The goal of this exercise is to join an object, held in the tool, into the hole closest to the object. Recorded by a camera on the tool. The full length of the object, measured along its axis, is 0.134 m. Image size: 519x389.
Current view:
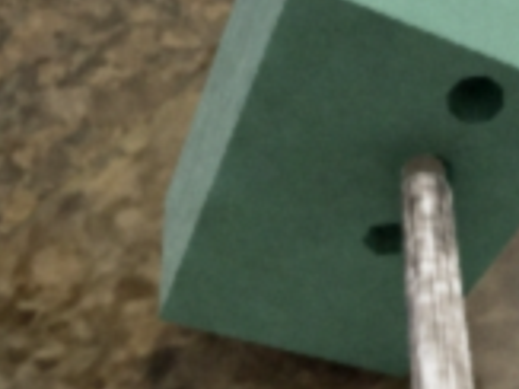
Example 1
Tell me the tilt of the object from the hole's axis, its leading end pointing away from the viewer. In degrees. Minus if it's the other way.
0
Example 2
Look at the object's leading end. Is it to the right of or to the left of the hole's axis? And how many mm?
Left, 0.9 mm
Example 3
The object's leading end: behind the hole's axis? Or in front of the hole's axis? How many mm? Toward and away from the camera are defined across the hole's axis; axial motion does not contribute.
In front, 6.8 mm
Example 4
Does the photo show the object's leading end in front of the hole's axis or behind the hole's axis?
In front
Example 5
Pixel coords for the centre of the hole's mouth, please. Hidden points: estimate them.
[427, 175]
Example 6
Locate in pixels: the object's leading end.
[422, 166]
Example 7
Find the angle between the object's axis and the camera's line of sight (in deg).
45 degrees
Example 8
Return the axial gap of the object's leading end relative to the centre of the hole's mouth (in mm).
4.3 mm
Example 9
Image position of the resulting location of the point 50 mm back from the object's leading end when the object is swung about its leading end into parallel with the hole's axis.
[436, 375]
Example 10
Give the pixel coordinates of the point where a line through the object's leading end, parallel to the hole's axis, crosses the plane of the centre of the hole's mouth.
[421, 150]
